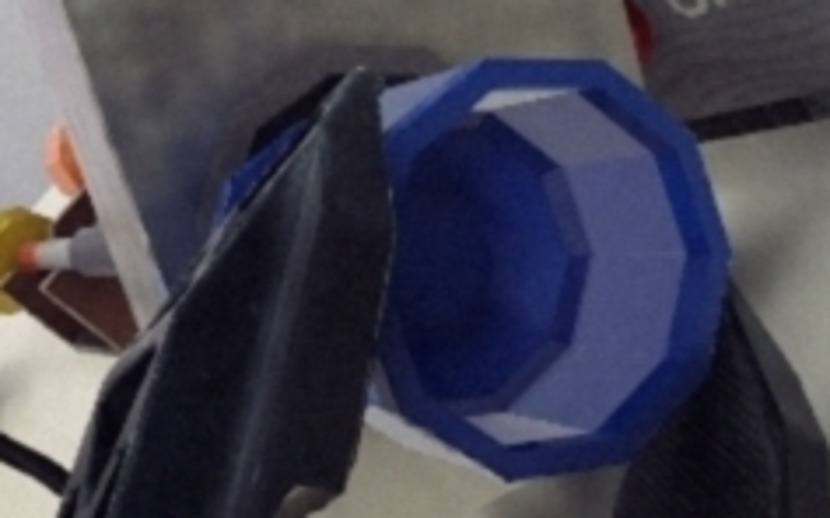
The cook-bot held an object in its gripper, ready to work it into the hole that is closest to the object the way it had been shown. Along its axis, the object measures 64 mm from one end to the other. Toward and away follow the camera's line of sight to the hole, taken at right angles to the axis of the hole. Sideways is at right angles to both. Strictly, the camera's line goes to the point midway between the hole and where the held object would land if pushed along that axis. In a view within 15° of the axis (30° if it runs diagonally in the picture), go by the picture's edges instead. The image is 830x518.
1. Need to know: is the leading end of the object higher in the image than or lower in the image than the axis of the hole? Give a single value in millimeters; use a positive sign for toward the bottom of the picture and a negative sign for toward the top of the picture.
8

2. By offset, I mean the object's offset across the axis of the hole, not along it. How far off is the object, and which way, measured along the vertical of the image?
8 mm toward the bottom

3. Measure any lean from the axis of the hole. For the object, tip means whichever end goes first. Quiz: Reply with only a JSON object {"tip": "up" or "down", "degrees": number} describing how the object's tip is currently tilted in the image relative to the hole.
{"tip": "down", "degrees": 7.7}

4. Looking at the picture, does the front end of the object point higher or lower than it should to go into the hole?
lower

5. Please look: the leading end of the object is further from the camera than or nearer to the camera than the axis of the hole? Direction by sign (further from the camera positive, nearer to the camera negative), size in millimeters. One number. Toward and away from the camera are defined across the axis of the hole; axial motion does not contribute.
-3

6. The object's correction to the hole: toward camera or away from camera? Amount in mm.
Away from camera, 3 mm.
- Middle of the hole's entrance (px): (373, 214)
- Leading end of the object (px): (347, 262)
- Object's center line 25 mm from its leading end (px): (413, 263)
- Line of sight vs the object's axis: 20.2 degrees
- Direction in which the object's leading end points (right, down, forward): [-0.49, 0.05, 0.87]
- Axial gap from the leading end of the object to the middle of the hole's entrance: 5 mm
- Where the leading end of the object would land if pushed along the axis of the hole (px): (337, 258)
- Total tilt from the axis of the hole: 8.0 degrees
